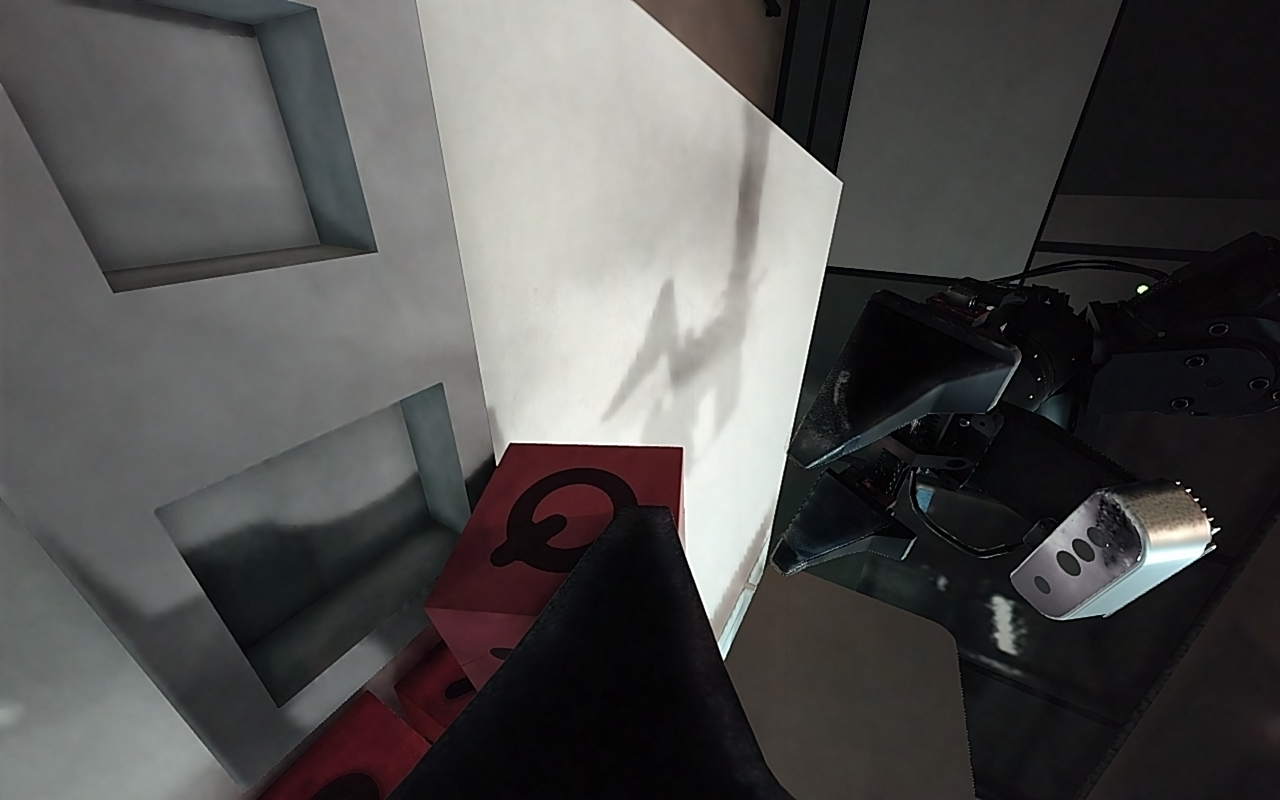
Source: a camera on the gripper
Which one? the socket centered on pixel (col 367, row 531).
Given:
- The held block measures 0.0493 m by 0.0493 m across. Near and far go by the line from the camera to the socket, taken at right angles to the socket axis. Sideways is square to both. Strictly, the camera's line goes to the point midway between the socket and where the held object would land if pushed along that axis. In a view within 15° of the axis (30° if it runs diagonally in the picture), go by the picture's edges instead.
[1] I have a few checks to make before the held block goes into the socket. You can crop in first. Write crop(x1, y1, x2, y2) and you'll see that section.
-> crop(0, 30, 770, 800)
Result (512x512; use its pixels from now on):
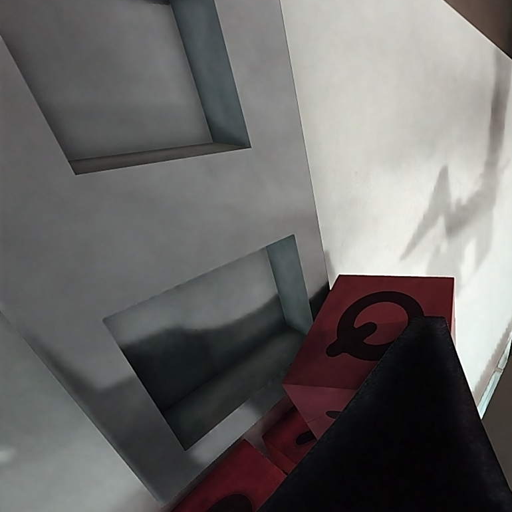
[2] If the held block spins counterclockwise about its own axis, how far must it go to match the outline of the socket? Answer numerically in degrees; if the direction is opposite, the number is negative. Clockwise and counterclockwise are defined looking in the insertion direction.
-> -9
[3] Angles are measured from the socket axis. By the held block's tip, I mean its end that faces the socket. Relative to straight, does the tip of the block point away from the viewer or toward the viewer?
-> toward
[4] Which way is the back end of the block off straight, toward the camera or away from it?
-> Away from the camera, by 8°.
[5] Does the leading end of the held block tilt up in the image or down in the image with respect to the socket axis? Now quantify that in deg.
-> down, 21°
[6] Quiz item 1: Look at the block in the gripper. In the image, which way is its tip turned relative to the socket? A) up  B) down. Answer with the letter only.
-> B
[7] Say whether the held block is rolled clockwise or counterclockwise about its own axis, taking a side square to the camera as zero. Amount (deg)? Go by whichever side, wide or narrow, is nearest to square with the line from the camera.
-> clockwise, 32°
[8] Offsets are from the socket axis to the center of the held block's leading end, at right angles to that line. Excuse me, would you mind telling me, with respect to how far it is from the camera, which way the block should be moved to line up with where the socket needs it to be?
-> Nearer the camera
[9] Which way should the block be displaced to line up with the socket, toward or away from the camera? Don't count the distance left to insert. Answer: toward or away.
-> toward
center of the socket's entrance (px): [244, 333]
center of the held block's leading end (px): [331, 359]
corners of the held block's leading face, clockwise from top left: [338, 273], [361, 345], [324, 452], [280, 383]
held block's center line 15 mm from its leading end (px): [367, 361]
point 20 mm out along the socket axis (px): [285, 358]
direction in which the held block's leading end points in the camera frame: [-0.99, -0.01, 0.14]
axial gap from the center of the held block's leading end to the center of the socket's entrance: 11 mm
